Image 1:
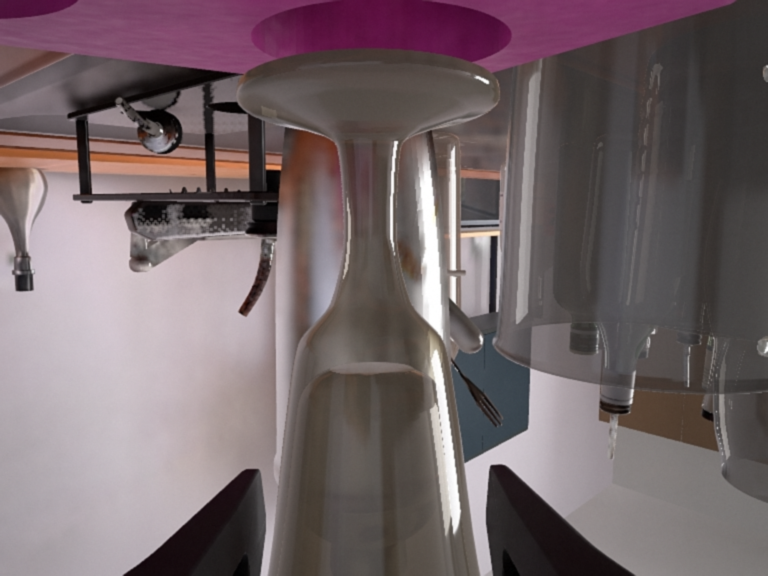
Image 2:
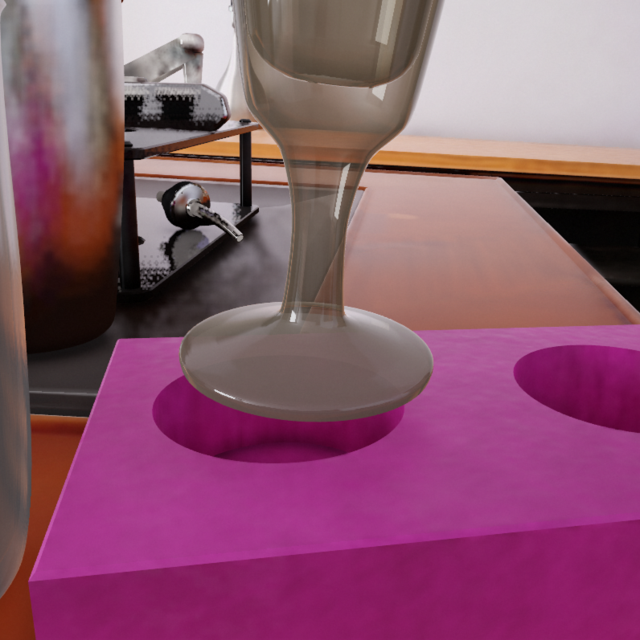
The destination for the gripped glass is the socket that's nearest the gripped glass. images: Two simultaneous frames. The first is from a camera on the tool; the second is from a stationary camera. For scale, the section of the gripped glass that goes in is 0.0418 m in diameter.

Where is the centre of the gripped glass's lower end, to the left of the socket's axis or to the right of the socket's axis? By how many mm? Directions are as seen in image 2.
right, 4.5 mm
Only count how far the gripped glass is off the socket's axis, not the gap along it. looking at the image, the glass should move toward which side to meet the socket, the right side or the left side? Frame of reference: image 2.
the left side
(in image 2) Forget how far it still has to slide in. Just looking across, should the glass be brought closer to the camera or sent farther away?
farther away
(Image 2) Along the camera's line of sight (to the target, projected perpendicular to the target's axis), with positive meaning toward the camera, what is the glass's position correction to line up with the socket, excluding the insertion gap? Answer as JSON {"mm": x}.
{"mm": -2.4}
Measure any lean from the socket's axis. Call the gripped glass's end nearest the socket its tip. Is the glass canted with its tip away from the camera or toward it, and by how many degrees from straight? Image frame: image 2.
Tip away from the camera, 4°
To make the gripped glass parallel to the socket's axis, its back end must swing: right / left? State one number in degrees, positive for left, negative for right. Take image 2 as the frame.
2
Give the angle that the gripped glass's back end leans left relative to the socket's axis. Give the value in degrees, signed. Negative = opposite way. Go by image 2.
-2
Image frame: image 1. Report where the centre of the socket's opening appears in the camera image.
(381,43)
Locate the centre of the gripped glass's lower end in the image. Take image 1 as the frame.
(368,92)
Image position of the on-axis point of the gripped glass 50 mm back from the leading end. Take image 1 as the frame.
(372,397)
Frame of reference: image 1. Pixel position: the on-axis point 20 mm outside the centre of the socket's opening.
(381,165)
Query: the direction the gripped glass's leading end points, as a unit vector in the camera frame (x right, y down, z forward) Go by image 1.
[-0.01, -1.00, -0.06]
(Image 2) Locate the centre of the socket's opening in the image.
(282,400)
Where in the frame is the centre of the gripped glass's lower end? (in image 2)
(309,359)
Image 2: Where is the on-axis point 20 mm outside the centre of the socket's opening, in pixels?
(282,290)
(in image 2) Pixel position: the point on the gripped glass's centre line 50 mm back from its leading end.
(328,42)
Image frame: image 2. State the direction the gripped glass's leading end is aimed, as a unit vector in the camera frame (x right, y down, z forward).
[-0.10, 0.92, 0.37]
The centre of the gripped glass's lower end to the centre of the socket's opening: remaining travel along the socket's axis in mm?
8.7 mm
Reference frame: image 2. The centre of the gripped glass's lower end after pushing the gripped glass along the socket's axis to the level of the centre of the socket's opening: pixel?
(308,406)
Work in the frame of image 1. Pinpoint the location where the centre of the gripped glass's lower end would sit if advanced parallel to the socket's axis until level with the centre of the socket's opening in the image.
(368,35)
